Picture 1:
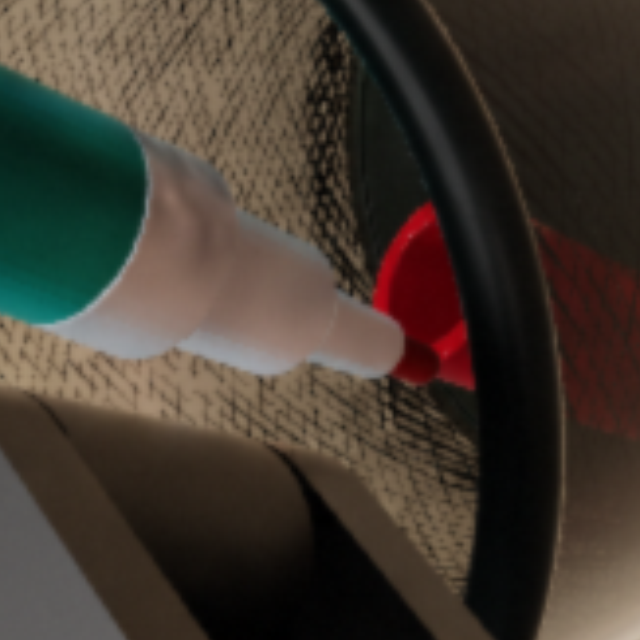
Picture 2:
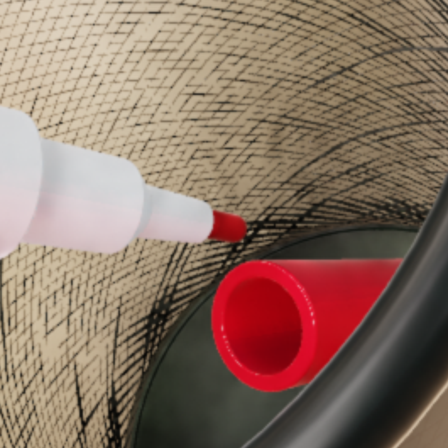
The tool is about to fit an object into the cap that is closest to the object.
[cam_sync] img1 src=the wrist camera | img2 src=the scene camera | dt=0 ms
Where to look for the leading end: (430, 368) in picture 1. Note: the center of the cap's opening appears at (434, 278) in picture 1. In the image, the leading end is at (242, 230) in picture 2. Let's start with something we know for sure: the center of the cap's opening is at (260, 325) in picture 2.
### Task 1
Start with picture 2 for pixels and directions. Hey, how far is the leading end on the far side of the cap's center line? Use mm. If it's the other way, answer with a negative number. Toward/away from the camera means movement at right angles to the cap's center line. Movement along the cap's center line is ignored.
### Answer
-2.4
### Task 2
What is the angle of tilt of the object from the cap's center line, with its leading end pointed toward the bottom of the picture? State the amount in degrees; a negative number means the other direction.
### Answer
10
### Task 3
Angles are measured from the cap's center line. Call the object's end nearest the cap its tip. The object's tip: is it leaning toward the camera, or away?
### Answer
toward
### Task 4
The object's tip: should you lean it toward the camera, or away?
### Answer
away
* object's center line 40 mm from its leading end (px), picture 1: (104, 234)
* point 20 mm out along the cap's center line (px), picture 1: (264, 209)
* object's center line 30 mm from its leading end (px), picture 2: (39, 191)
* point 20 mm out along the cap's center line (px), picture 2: (149, 340)
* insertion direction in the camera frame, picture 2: [0.79, 0.03, 0.62]
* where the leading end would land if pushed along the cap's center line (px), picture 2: (264, 229)
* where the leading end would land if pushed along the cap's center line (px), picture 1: (467, 382)
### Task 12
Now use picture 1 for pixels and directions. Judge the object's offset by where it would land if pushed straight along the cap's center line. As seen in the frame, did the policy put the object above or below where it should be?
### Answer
Below
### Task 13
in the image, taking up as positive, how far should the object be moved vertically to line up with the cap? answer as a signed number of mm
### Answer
+7.3 mm
